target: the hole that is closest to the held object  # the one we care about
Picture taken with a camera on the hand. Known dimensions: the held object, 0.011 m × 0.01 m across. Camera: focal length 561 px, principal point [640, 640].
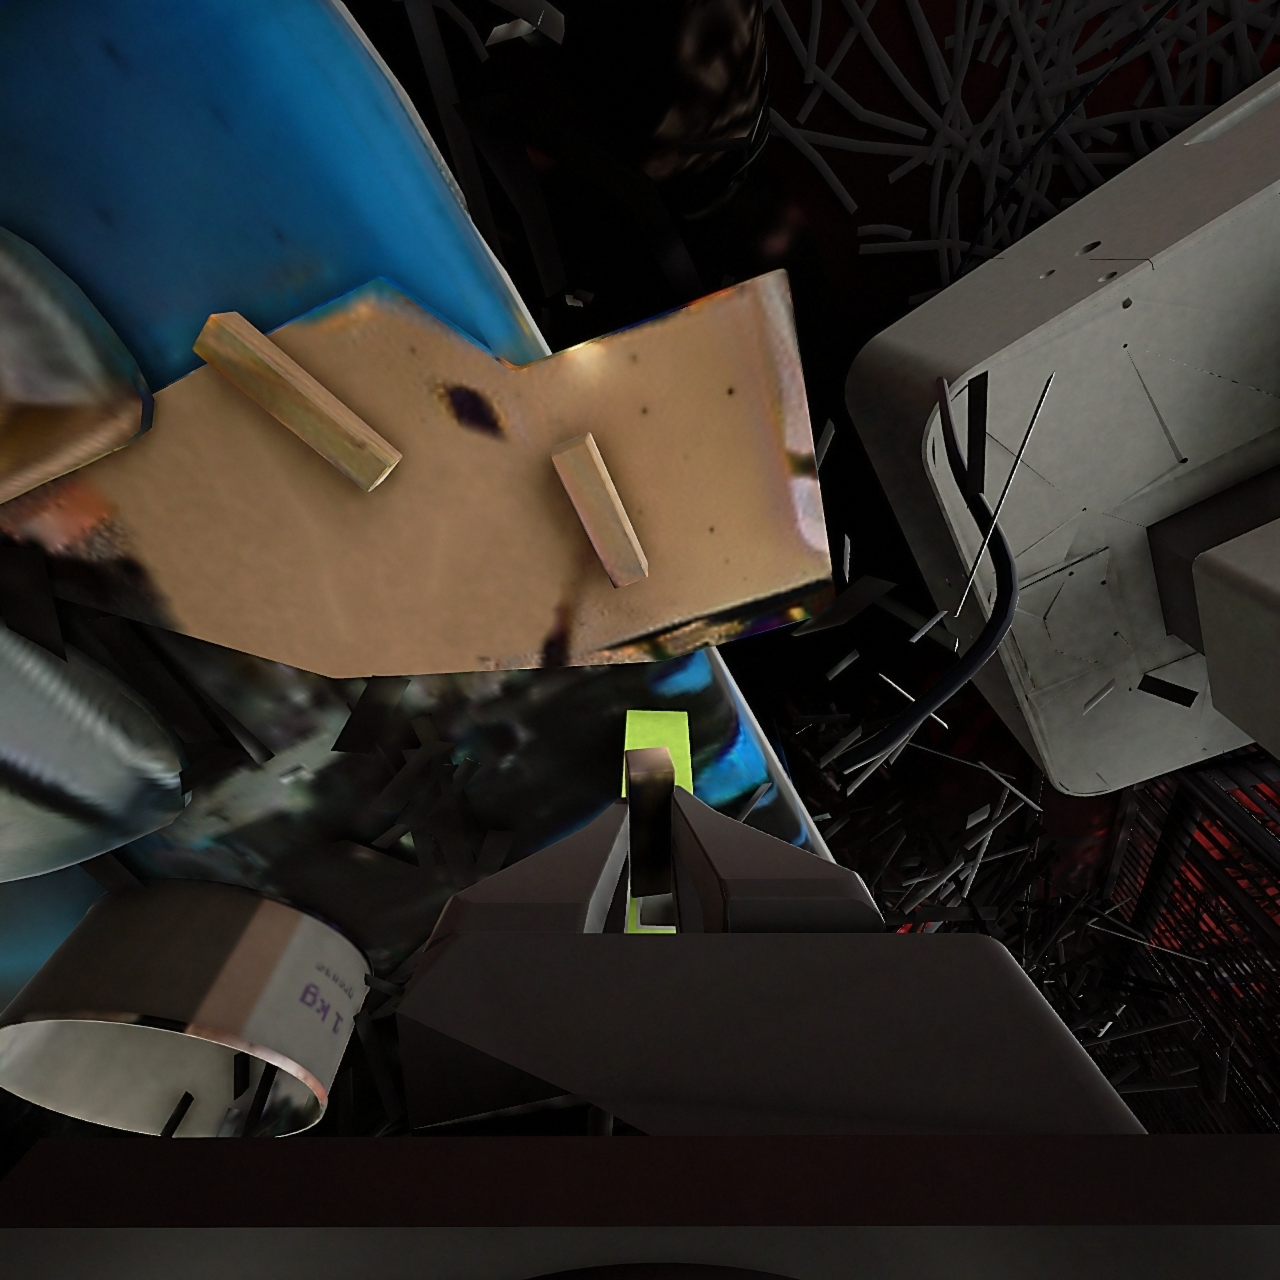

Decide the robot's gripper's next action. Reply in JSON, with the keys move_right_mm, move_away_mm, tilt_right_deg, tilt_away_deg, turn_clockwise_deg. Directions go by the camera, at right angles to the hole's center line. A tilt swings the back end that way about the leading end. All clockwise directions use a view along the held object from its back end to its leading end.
{"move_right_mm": 4.0, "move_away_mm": -4.3, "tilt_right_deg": 2, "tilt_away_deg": -10, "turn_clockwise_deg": 9}
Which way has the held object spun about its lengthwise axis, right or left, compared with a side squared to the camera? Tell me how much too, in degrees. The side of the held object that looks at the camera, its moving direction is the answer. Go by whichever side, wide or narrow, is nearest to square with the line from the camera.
8° right
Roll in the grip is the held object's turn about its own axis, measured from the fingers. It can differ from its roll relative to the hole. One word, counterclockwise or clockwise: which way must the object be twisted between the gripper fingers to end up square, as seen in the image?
clockwise
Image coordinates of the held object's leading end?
[649, 881]
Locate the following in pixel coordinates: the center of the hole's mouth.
[663, 905]
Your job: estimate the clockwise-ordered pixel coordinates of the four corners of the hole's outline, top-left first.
[640, 885], [685, 886], [686, 926], [639, 925]
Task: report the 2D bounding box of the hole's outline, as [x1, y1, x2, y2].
[639, 885, 686, 926]
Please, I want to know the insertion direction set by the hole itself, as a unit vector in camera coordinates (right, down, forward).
[-0.02, 0.83, 0.56]
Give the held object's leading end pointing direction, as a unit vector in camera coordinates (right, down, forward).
[0.01, 0.91, 0.41]
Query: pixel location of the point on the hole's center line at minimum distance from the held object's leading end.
[663, 898]
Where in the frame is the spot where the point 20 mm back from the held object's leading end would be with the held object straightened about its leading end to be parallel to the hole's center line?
[651, 835]
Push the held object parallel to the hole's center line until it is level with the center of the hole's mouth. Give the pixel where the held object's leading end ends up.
[649, 889]
